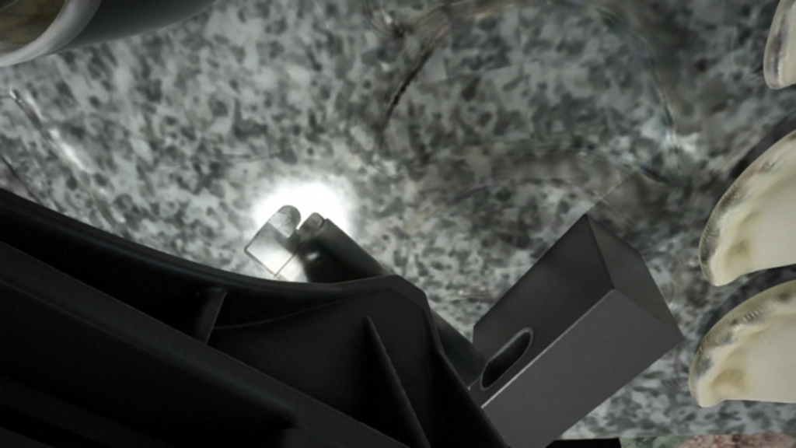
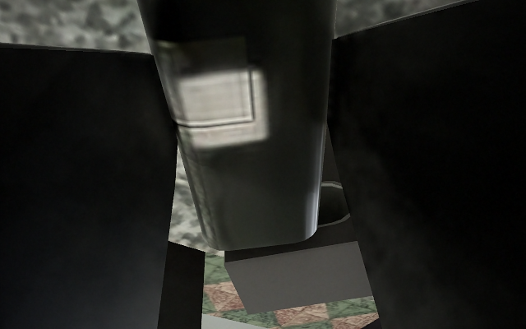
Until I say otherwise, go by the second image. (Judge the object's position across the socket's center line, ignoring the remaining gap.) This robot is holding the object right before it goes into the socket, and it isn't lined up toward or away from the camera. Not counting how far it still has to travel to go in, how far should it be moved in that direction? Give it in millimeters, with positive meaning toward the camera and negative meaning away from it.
-11.2 mm
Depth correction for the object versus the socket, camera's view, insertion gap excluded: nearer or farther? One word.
farther
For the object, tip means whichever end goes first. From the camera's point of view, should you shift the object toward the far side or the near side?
The far side
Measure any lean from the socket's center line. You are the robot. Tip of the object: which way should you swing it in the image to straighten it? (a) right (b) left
a
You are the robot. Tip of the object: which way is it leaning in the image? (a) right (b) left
b
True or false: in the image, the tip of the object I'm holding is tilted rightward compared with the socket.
False
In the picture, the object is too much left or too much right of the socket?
Too much left
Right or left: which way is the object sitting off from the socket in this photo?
left
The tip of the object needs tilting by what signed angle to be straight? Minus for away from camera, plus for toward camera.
+2°
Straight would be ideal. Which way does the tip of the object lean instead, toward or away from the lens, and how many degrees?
Away from the lens, 2°
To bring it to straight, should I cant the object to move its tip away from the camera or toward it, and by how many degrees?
Tip toward the camera, 2°
